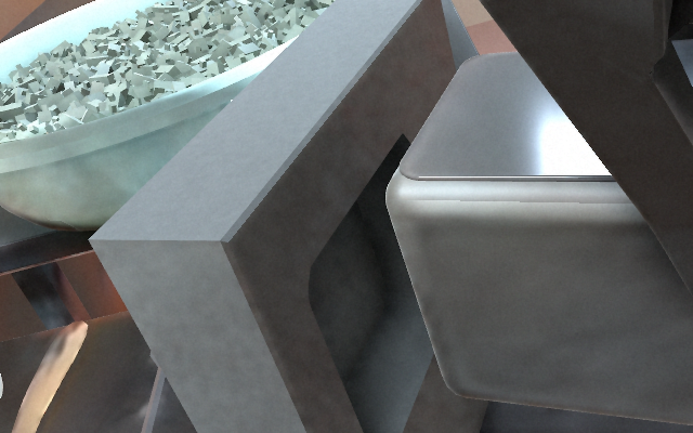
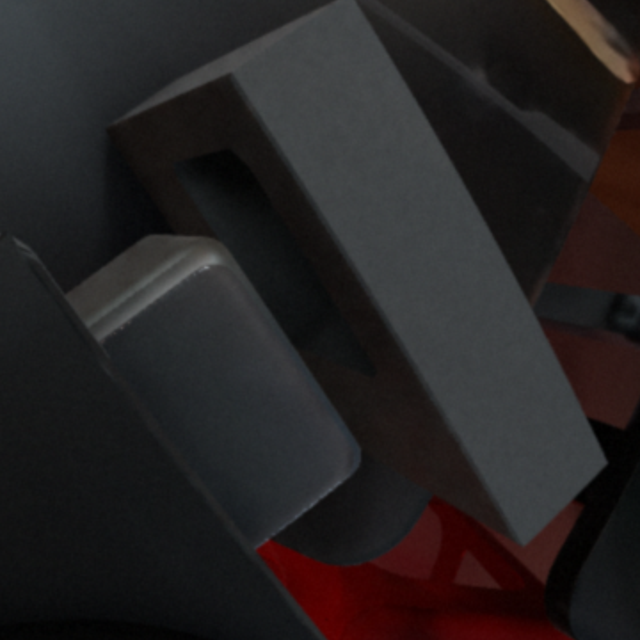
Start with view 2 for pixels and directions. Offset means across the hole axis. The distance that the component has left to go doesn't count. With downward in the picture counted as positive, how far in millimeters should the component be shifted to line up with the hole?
-10.9 mm

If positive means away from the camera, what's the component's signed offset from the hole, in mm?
-11.8 mm

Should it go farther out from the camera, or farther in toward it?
Farther out from the camera, 11.8 mm.
